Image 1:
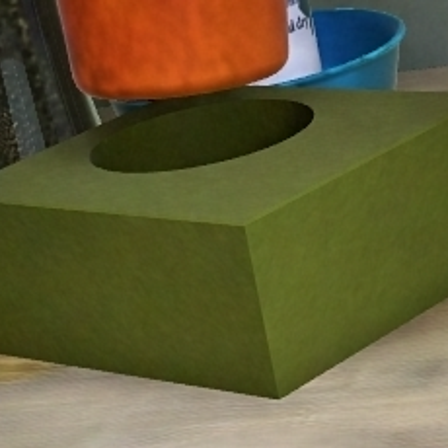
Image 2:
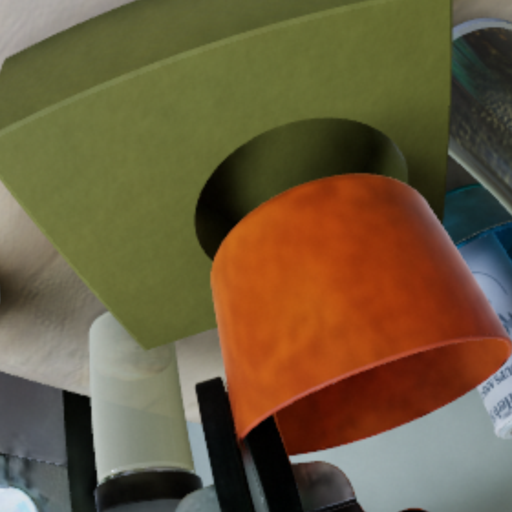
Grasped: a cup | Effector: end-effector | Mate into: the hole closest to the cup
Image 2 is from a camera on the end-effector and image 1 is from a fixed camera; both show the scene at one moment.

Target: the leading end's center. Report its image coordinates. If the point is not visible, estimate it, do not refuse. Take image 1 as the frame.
x=183, y=82

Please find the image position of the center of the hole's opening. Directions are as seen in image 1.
x=201, y=134

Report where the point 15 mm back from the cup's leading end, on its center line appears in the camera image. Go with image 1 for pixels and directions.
x=177, y=33

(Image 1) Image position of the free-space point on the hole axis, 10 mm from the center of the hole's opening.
x=194, y=103

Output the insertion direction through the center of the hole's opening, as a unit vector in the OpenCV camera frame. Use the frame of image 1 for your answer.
[0.19, 0.93, 0.32]

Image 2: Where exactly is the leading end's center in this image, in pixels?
x=319, y=245

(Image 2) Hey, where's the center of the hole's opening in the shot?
x=305, y=210

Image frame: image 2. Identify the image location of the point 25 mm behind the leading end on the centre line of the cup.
x=348, y=319

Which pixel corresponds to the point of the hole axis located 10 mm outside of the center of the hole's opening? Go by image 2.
x=315, y=232

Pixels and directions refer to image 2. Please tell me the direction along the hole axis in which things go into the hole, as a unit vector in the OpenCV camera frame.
[-0.24, -0.79, 0.57]

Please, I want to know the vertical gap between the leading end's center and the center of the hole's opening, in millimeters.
18.0

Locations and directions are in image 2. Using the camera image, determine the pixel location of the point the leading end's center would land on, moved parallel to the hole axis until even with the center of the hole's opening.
x=302, y=203

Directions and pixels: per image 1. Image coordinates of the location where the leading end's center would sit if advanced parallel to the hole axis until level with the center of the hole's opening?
x=195, y=138

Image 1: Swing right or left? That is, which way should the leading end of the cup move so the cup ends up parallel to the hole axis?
right

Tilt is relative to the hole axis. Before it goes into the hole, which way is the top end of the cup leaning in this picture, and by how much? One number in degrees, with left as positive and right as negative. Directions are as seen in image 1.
-4.4°

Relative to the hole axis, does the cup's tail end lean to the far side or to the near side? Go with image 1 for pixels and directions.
far side

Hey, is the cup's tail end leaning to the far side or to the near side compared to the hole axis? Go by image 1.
far side

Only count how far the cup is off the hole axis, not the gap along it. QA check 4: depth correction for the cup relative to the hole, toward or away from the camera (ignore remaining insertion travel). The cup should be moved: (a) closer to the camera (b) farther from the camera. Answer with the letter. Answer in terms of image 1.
b

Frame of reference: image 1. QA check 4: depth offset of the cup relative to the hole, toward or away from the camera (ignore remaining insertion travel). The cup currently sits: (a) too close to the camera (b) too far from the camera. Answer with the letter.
a

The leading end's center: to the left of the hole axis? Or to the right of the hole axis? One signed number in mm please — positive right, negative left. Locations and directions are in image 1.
-2.1

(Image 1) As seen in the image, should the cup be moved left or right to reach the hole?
Right
